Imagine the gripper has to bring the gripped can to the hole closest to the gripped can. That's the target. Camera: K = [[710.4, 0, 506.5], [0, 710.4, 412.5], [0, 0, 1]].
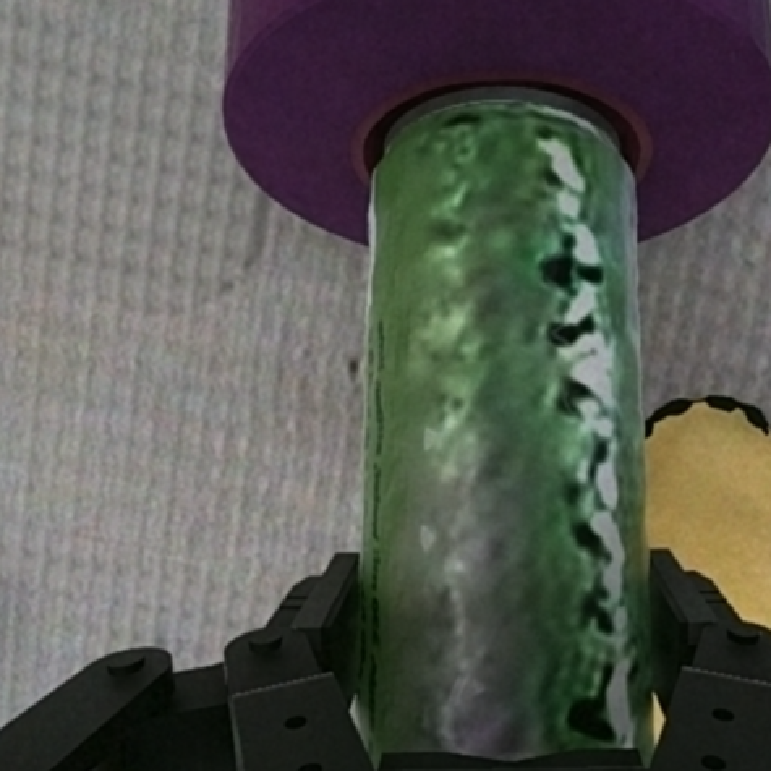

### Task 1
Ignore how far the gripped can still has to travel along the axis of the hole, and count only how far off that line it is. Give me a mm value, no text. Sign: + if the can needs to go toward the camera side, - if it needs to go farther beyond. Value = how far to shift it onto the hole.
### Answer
-4

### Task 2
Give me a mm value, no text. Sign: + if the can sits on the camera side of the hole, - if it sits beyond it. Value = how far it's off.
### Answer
4
